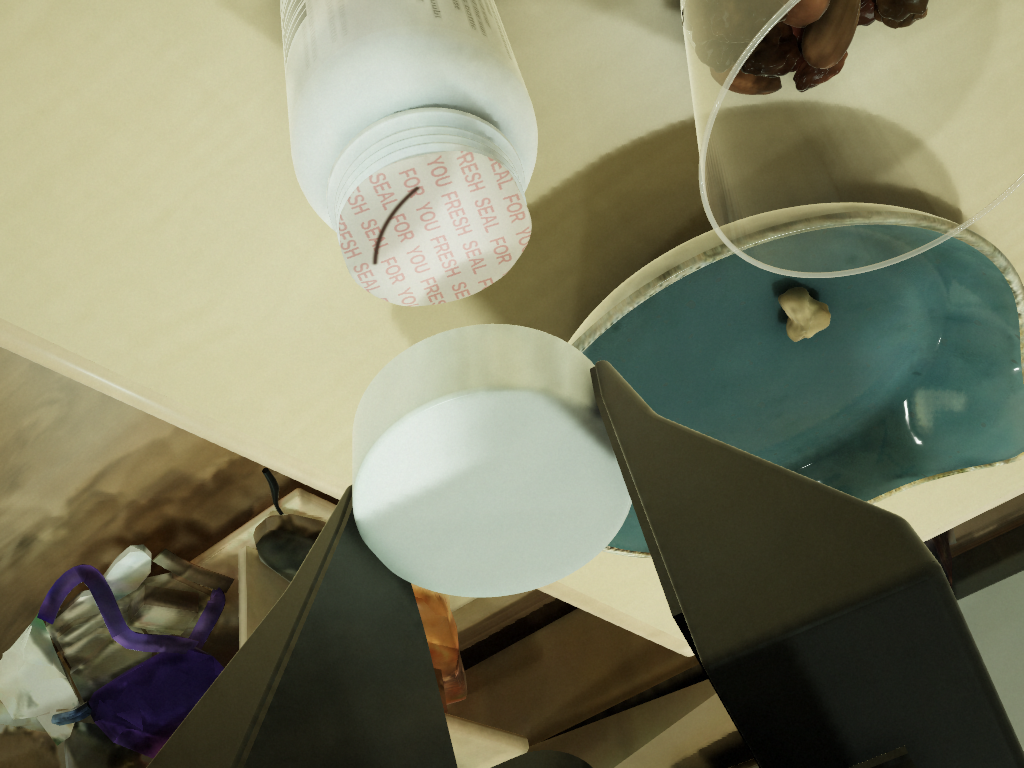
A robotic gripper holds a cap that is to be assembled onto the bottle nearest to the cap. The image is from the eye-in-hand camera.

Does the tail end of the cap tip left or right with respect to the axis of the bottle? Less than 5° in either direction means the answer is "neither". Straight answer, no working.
neither
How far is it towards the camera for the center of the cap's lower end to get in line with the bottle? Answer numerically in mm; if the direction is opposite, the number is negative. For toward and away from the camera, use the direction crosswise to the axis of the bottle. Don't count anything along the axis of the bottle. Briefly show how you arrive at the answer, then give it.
Leading end at (485, 434), bottle at (438, 236)
Gap along the axis ≈ 40.3 mm
Pushed straight on, it lands at (449, 273)
Its miss has a component of 38.7 px farther from the camera
Scale that way ≈ 3.91 px/mm
Offset = 38.7 / 3.91 = 9.9 mm
So: 9.9
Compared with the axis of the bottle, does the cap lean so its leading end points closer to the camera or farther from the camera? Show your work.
Leading end at (485, 434)
10 mm back along its center line: (491, 473)
If it were straight, that would be at (496, 482)
The difference has a component of 8.4 px closer to the camera
At about 3.51 px/mm, that's 8.4 / 3.51 = 2.4 mm
Its tail end leans asin(2.4 / 10) = 14° that way, so its leading end points farther from the camera
So: Farther
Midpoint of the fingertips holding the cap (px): (495, 452)
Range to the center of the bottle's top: 18.1 cm
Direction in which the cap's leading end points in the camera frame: [-0.12, -0.58, 0.80]
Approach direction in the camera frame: [-0.19, -0.75, 0.64]
